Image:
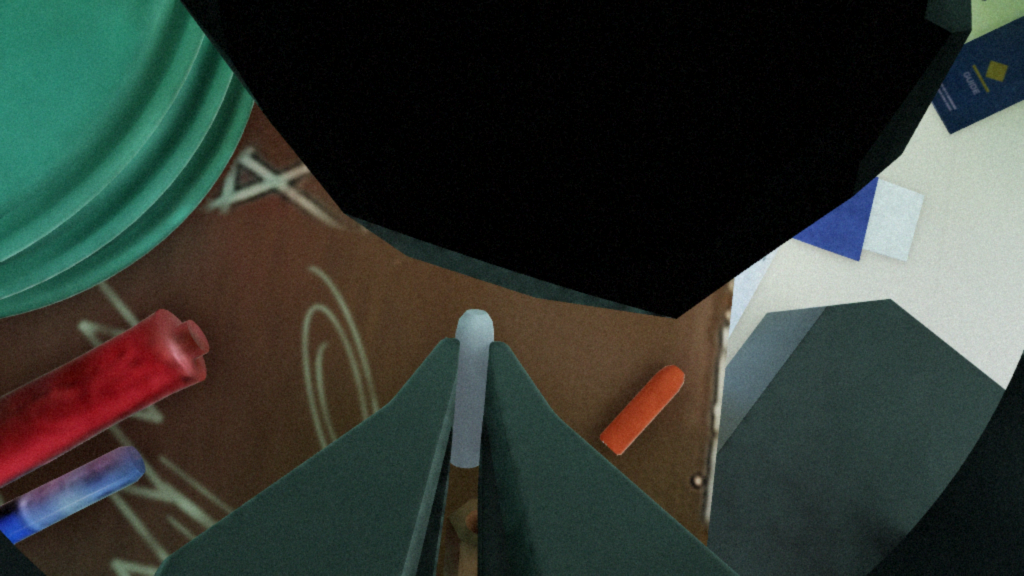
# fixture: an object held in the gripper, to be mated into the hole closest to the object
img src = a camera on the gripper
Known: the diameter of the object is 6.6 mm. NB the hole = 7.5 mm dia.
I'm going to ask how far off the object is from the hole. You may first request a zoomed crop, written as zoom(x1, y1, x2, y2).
zoom(310, 250, 610, 550)
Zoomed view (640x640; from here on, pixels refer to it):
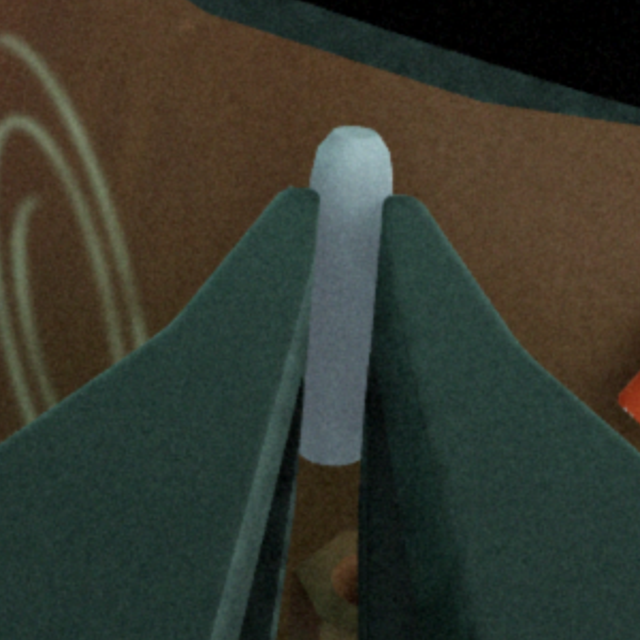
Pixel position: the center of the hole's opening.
(376, 580)
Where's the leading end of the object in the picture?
(331, 449)
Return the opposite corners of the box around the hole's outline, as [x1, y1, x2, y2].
[331, 551, 421, 610]
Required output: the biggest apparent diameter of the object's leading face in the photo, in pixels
79
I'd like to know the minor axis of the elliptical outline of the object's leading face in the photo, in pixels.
37
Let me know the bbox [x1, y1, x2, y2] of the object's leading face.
[291, 431, 370, 468]
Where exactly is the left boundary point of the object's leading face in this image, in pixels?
(291, 446)
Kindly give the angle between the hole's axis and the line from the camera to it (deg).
51.7
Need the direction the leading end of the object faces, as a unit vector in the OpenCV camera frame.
[-0.08, 0.97, 0.24]
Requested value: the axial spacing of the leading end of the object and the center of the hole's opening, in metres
0.0083
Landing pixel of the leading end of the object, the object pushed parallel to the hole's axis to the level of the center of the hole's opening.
(325, 531)
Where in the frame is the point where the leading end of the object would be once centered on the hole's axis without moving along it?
(384, 496)
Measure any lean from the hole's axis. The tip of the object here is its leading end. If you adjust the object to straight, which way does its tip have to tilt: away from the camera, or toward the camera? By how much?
Away from the camera, 7.3 degrees
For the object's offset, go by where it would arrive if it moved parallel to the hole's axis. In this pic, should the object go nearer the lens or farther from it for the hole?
Nearer
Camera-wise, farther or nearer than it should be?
Farther
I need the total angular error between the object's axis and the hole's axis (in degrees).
7.3
